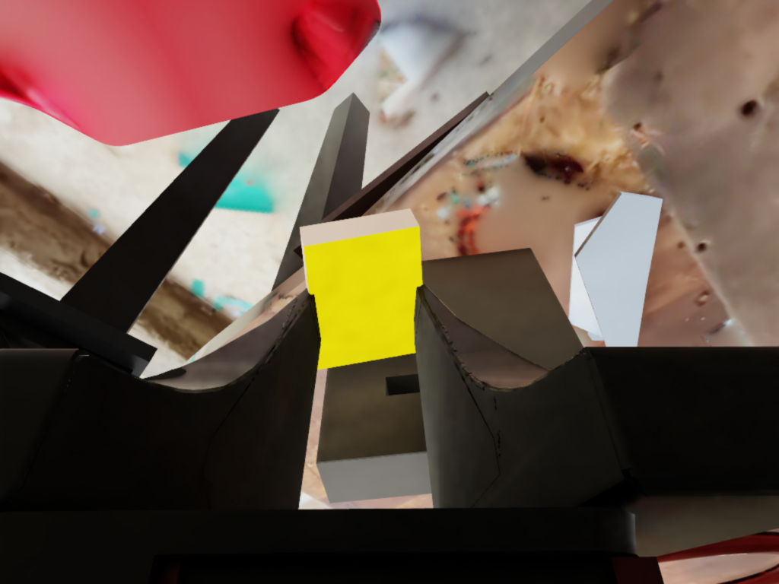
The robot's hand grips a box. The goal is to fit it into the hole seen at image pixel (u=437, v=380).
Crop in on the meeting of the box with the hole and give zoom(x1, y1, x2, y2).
zoom(250, 190, 590, 530)
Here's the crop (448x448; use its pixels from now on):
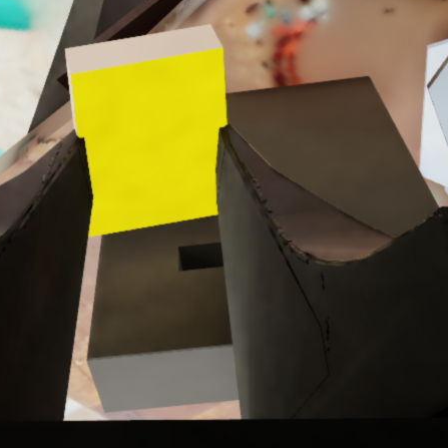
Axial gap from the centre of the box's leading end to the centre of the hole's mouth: 0.0211 m
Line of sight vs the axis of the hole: 44.6 deg
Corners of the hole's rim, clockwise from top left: (178, 246), (312, 232), (318, 256), (178, 271)
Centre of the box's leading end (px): (157, 211)

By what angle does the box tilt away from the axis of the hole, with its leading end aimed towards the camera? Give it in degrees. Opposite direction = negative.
-8.7
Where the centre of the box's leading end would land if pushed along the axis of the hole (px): (169, 267)
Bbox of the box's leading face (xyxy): [83, 187, 231, 237]
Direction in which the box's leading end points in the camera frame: [-0.05, 0.74, 0.67]

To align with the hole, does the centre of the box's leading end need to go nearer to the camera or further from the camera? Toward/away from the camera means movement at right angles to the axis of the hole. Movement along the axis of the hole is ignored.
Further

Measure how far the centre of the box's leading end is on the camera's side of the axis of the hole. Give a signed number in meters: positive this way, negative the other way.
0.0018
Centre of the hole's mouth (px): (246, 251)

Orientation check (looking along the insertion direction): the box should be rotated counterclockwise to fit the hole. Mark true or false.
False

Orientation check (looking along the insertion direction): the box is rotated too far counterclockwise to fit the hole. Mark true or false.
True

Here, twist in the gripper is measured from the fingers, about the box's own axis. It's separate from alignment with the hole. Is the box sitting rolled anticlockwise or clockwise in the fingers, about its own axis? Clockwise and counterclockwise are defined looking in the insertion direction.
Anticlockwise

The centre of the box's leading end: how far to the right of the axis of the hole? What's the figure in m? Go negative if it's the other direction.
-0.0221

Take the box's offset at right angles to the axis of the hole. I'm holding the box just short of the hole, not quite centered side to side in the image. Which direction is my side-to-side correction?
Rightward.
